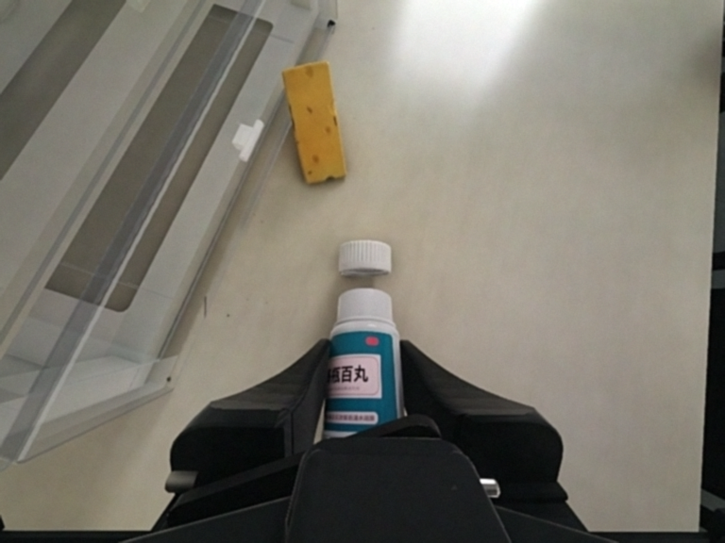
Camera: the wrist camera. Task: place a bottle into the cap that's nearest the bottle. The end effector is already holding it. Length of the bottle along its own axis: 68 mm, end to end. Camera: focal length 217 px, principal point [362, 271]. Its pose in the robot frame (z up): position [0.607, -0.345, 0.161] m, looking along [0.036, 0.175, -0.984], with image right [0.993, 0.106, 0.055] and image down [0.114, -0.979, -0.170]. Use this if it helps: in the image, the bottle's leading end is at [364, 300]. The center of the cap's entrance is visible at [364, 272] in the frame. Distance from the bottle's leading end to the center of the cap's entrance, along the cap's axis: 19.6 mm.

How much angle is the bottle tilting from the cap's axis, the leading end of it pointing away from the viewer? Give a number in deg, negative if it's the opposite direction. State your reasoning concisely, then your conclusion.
If it were straight, the bottle would be seen about 88° from end-on
It's seen about 65° from end-on
Its back end leans 88 - 65 = 23° toward the viewer, so its leading end points away from the viewer
Final answer: 23
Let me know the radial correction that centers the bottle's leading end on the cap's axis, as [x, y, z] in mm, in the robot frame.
[0.9, 0.1, -18.6]
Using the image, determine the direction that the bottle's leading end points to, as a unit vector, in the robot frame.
[-0.06, 0.92, -0.39]
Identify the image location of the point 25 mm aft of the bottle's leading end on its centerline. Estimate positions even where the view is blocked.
[364, 344]
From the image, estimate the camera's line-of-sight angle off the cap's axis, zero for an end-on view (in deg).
81
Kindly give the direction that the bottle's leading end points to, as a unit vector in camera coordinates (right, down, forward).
[0.01, -0.84, 0.54]
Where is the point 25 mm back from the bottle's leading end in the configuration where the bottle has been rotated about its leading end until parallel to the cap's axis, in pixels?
[364, 345]
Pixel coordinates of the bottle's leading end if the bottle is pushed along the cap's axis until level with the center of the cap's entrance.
[365, 267]
